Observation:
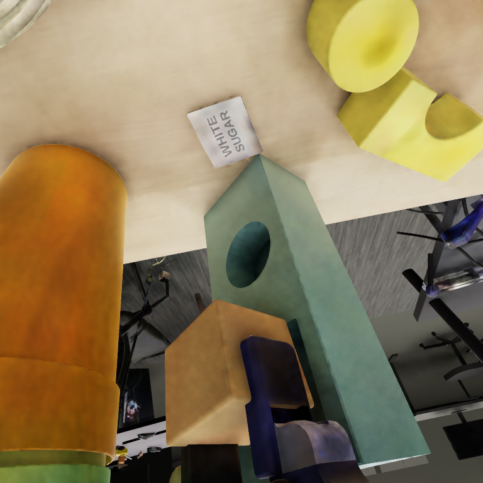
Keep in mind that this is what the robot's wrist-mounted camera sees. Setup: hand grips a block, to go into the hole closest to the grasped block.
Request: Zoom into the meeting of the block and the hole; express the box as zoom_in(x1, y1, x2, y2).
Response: zoom_in(100, 223, 360, 483)
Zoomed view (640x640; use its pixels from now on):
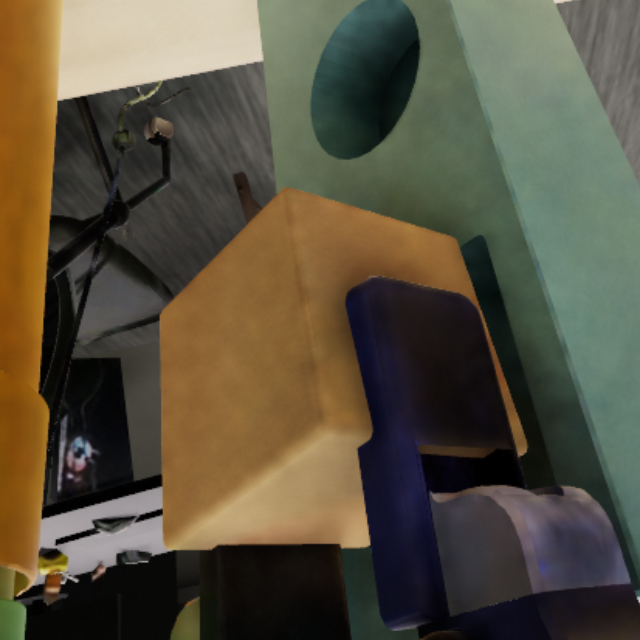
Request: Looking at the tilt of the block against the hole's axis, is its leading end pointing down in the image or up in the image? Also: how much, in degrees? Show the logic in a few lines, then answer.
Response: Leading end at (413, 387)
30 mm back along its center line: (264, 365)
If it were straight, that would be at (262, 375)
The difference has a component of 10.2 px up in the image
At about 7.52 px/mm, that's 10.2 / 7.52 = 1.4 mm
Its back end leans asin(1.4 / 30) = 3° that way, so its leading end points down in the image
Answer: down, 3°
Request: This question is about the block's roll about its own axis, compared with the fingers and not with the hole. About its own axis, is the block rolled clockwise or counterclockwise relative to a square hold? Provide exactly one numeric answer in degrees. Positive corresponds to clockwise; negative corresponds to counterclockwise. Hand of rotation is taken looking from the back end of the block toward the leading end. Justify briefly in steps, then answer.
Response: Across its leading end, its midline runs from (388, 291) to (444, 504)
Square in the fingers, that would run from (395, 286) to (435, 508)
So it's rolled about 6° counterclockwise
Answer: -6
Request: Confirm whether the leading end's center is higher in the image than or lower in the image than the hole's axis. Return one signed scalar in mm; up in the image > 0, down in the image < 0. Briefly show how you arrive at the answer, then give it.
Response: Leading end at (413, 387), hole at (427, 392)
Gap along the axis ≈ 3.0 mm
Pushed straight in, it lands at (427, 388)
Its miss has a component of 4.4 px up in the image
Scale that way ≈ 6.51 px/mm
Offset = 4.4 / 6.51 = 0.7 mm
Answer: +0.7
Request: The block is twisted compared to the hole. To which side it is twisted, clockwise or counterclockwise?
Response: Counterclockwise
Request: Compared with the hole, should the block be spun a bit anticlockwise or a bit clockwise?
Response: clockwise
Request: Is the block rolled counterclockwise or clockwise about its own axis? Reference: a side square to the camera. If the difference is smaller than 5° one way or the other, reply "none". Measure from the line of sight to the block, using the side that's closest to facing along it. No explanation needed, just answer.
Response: counterclockwise
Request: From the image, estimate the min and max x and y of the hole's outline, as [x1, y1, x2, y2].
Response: [337, 232, 559, 556]
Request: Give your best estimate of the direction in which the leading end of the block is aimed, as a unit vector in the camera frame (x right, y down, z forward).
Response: [0.77, 0.35, 0.53]
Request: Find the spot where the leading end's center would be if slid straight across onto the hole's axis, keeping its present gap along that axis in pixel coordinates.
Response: (414, 391)
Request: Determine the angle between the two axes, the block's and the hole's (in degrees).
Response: 3°
